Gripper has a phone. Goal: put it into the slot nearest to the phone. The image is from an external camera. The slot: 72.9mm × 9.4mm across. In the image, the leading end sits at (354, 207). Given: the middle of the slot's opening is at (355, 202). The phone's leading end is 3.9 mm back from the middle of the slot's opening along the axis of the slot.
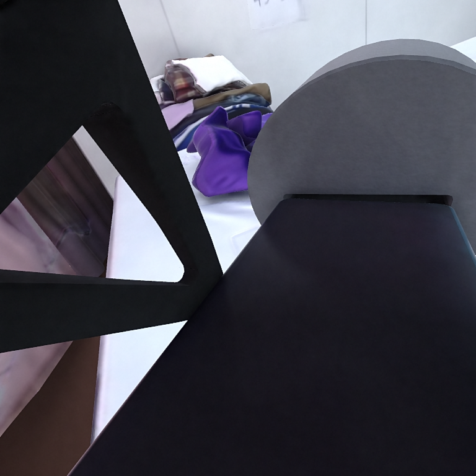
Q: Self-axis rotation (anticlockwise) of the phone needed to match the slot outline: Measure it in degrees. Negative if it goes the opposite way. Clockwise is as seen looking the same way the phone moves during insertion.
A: +1

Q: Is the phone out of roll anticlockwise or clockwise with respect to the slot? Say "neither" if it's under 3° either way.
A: neither
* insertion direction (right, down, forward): [0.42, -0.64, 0.64]
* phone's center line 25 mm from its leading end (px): (348, 233)
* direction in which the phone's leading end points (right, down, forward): [0.45, -0.53, 0.72]
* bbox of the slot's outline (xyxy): [284, 193, 453, 213]

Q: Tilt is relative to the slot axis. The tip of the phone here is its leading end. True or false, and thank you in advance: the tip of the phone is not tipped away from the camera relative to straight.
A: False

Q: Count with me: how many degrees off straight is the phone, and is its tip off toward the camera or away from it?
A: 8 degrees, away from the camera.
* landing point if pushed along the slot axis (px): (355, 202)
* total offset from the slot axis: 0.0 mm
